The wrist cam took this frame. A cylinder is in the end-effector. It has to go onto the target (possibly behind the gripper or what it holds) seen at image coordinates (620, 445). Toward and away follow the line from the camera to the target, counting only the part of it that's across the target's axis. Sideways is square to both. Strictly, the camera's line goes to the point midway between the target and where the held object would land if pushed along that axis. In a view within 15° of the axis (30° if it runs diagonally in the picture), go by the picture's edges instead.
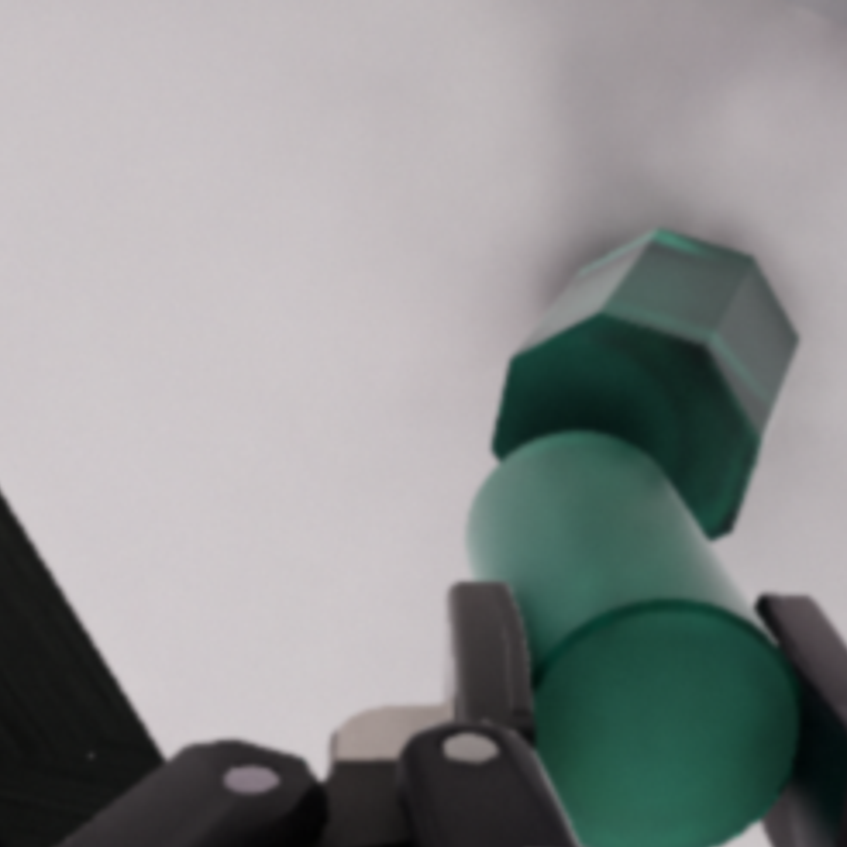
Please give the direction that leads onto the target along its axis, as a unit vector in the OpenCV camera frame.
[0.37, -0.49, 0.79]
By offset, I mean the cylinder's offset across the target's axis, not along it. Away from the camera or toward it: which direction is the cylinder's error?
Away from the camera.
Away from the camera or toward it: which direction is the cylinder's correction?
Toward the camera.
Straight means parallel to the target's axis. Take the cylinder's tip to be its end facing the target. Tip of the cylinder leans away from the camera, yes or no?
Yes
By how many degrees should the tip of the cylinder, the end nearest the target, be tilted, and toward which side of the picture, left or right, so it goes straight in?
16° to the right
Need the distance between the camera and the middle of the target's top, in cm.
22.1 cm
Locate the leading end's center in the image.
x=572, y=534
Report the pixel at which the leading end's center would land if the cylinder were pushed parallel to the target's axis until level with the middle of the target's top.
x=605, y=476
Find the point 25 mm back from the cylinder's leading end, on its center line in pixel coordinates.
x=600, y=597
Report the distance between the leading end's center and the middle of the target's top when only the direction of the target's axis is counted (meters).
0.0183 m
